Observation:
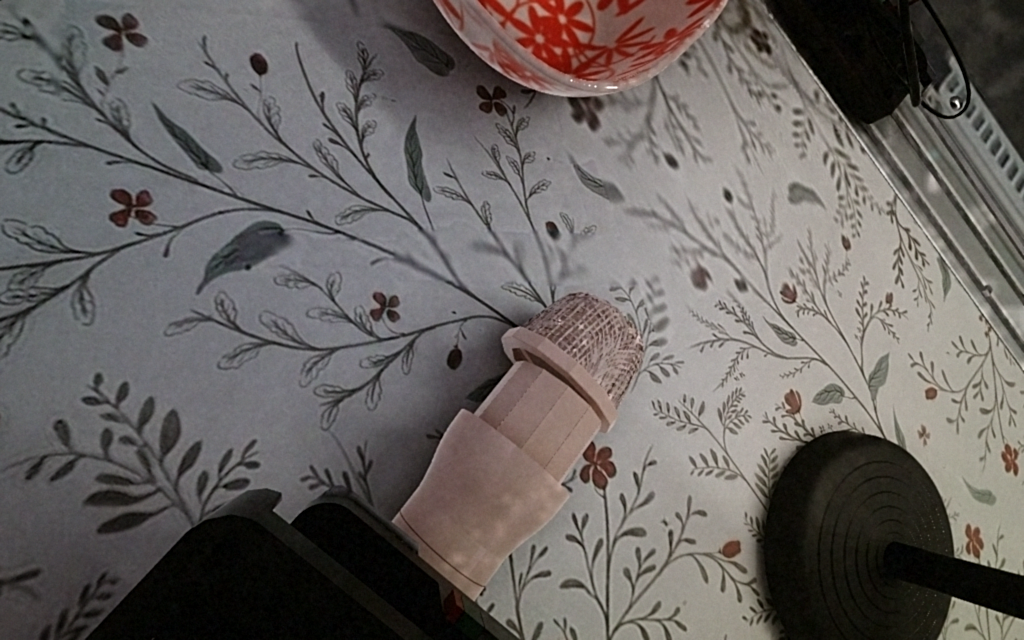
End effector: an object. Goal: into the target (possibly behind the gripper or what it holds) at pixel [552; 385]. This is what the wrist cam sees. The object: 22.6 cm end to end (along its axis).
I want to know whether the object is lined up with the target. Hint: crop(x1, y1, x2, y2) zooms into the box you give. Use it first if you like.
crop(370, 290, 670, 590)
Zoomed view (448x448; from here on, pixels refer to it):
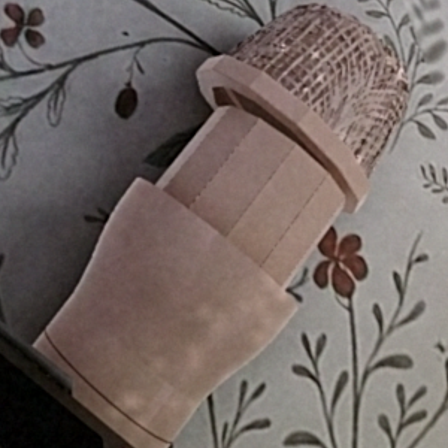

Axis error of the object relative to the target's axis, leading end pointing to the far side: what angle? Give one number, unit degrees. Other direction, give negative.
0

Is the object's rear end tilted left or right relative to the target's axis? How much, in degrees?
4° right

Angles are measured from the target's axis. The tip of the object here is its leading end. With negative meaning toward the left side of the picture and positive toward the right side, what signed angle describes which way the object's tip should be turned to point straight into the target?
+4°

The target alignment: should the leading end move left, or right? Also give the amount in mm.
3 mm left

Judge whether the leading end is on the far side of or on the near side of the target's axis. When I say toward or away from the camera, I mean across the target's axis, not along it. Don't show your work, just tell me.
near side

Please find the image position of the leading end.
(280, 156)

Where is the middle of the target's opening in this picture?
(273, 142)

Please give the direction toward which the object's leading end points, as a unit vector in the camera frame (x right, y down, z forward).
[0.62, -0.73, 0.29]

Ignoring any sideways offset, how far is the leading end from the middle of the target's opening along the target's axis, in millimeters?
3 mm

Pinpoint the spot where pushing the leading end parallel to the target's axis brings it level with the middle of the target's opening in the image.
(287, 148)

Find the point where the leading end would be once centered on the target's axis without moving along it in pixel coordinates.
(266, 150)
